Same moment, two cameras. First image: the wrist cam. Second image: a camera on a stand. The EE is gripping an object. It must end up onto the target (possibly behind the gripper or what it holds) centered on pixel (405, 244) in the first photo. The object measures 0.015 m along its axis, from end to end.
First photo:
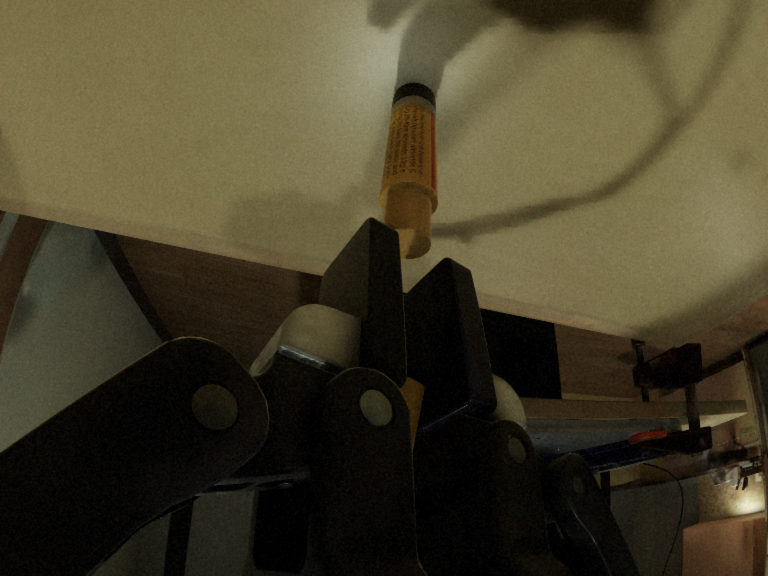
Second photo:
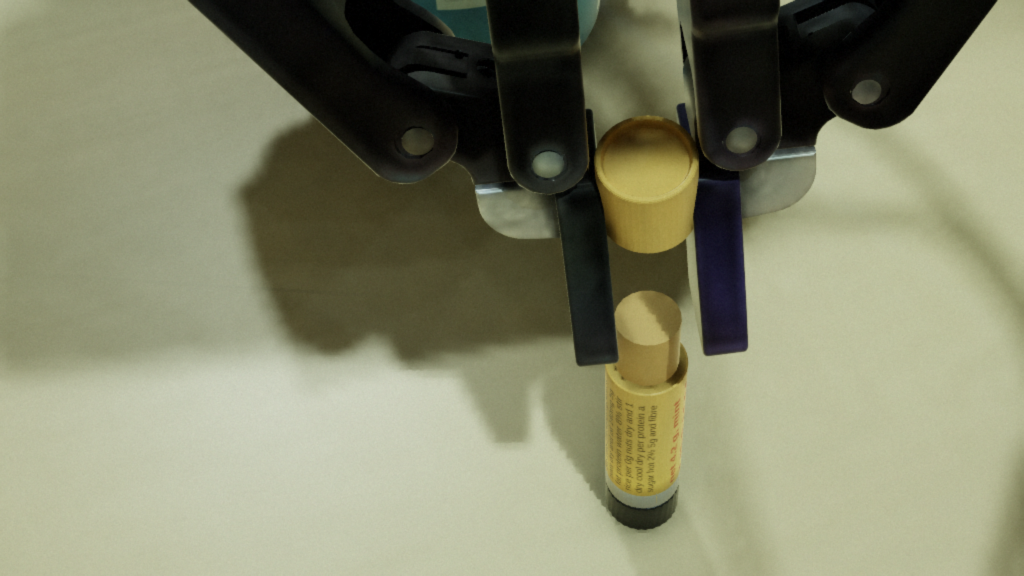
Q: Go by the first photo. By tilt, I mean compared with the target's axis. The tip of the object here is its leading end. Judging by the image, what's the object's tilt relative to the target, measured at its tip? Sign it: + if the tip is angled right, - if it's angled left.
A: 7°
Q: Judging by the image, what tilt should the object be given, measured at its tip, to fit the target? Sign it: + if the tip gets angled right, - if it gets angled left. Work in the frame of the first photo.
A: -7°
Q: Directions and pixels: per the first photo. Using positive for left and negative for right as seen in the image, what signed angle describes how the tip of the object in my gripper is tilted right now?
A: -7°
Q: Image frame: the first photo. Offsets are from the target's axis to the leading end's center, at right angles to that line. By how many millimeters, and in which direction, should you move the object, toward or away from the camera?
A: 1.5 mm toward the camera
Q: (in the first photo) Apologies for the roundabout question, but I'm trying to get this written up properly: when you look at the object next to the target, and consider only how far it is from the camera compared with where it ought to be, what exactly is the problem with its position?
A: It's too far from the camera
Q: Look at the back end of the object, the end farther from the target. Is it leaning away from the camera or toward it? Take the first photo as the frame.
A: Away
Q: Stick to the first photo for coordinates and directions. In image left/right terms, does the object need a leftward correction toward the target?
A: No
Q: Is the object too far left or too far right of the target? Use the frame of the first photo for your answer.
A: left
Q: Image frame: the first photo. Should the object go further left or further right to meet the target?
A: right
